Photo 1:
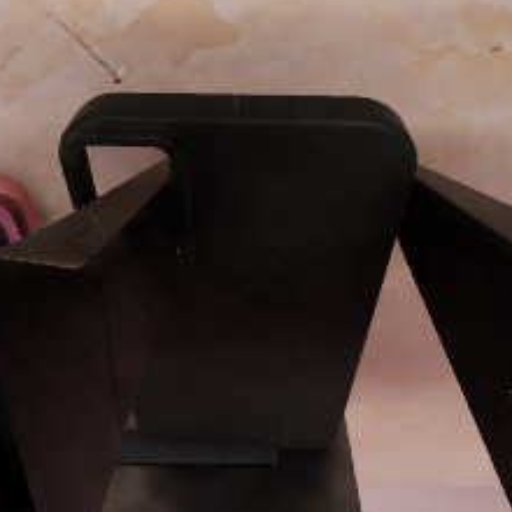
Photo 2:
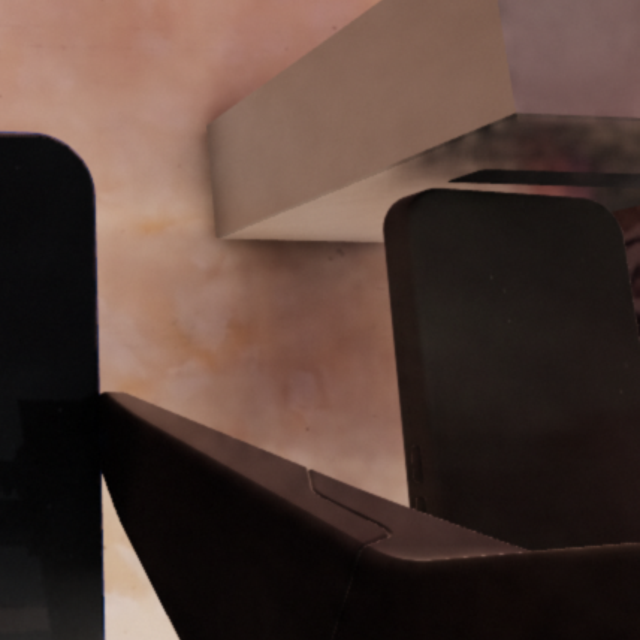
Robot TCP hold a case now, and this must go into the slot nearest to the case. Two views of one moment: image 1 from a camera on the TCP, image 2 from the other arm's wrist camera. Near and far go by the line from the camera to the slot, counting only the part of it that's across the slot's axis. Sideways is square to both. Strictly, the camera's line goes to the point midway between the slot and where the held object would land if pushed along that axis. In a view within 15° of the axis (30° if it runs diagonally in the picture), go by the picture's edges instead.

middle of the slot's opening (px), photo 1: (177, 446)
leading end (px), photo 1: (236, 431)
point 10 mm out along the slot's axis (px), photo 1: (174, 436)
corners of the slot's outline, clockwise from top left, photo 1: (85, 428), (274, 429), (276, 466), (75, 465)
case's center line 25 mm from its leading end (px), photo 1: (236, 400)
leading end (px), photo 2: (498, 196)
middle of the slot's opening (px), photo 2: (575, 179)
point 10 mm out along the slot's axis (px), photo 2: (580, 210)
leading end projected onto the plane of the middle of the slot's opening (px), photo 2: (495, 181)
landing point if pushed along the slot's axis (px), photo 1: (236, 436)
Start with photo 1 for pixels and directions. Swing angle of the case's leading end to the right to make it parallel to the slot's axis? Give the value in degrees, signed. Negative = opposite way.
1.5
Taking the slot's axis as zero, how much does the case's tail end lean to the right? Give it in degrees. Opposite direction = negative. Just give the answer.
1.5
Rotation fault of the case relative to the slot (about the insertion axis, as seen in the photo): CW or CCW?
CW
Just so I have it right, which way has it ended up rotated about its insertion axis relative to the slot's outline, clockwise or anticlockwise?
Clockwise
